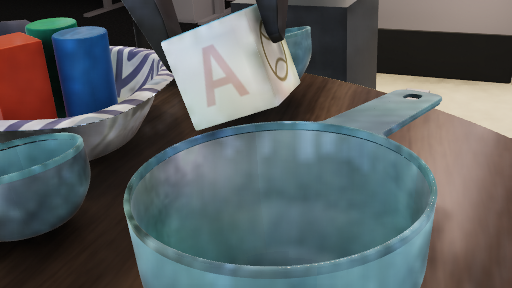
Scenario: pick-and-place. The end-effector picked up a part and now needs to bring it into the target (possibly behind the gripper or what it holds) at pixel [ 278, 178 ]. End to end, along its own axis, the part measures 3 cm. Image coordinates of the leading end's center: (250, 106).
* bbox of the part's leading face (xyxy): [194, 83, 301, 132]
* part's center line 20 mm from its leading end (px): (228, 49)
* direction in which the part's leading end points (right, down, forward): [0.35, 0.91, 0.21]
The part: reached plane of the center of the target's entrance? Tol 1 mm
no
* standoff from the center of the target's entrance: 12.3 mm
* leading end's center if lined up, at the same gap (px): (276, 140)
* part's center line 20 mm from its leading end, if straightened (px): (246, 47)
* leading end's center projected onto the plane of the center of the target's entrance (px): (252, 140)
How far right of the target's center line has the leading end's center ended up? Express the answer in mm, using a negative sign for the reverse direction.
-7.6
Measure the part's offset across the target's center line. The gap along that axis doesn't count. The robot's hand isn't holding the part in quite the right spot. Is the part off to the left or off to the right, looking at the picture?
It's off to the left.
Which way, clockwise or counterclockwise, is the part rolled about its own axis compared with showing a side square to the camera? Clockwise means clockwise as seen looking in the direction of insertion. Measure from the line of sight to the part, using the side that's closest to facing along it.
clockwise
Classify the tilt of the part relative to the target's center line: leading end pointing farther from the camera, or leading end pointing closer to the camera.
closer
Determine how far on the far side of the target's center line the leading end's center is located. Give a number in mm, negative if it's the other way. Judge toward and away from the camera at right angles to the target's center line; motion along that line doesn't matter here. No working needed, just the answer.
28.3
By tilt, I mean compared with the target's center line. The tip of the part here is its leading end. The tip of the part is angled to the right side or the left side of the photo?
It is angled to the right side.
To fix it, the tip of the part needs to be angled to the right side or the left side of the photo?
It needs to be angled to the left side.
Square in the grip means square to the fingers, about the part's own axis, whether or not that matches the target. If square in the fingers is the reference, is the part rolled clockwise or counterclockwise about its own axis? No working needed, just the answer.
clockwise
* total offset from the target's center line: 29.3 mm
